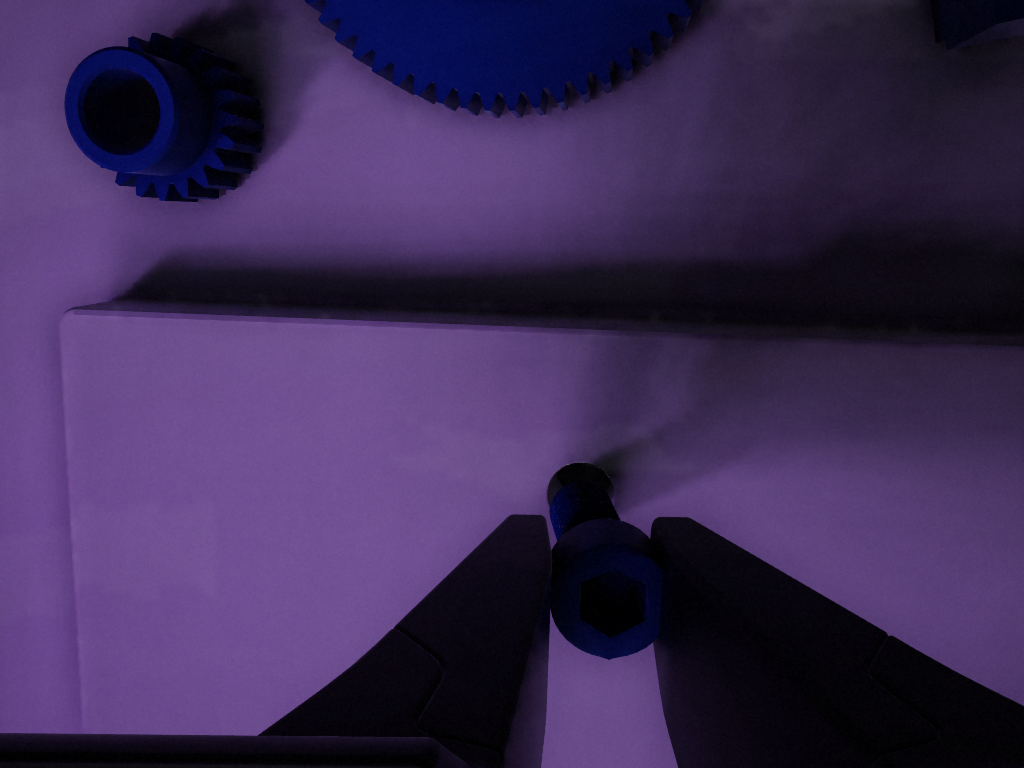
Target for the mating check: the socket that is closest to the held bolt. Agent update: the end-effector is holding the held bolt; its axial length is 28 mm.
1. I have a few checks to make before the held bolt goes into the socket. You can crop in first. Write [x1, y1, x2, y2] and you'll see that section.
[510, 450, 690, 630]
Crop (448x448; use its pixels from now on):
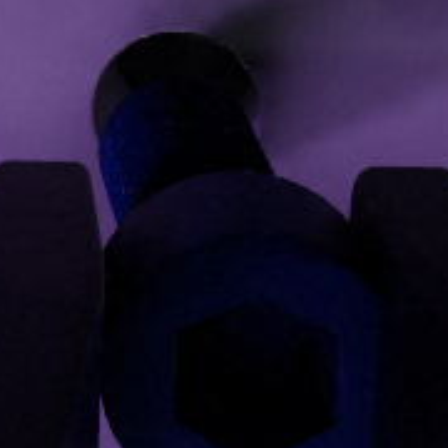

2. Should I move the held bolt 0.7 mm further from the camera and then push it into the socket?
No. That move goes the wrong way. Tilt the held bolt's rear end 7° to the left, pivoting on its leading end. Shift the held bolt 0.7 mm nearer to the camera. Then guide it straight in.

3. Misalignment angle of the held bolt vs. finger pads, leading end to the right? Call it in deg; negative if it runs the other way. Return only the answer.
0

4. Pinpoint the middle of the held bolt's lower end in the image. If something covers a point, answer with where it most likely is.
[176, 148]

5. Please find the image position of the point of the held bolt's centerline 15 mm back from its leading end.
[200, 257]

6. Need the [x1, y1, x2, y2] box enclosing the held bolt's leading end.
[97, 72, 254, 222]

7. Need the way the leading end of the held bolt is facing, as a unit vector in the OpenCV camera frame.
[-0.01, -0.21, 0.98]

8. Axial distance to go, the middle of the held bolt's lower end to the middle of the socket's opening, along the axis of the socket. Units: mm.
4.0 mm

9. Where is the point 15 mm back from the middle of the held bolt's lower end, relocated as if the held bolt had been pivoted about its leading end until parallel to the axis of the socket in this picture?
[160, 245]

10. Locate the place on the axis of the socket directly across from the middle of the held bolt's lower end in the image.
[172, 134]

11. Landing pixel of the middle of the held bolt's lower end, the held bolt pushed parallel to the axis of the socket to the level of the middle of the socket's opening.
[179, 126]
